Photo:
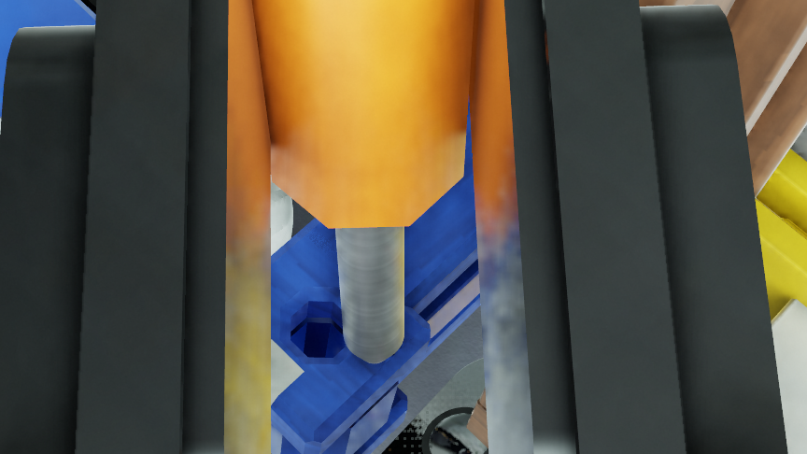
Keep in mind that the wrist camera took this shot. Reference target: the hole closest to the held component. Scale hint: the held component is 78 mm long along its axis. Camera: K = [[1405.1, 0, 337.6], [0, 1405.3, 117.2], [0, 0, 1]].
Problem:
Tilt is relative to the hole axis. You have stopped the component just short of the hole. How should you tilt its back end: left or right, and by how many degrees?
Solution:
Right, 7°
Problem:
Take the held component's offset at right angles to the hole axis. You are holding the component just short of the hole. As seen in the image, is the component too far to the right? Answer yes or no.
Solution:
Yes
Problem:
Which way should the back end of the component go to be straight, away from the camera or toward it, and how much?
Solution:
Toward the camera, 4 degrees.
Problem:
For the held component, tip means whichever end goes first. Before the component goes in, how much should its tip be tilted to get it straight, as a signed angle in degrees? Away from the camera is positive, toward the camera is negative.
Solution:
+4°
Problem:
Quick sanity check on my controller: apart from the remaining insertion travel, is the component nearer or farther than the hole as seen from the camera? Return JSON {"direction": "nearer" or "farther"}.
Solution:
{"direction": "nearer"}
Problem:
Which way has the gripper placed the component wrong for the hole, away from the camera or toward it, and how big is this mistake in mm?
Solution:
Toward the camera, 5.0 mm.
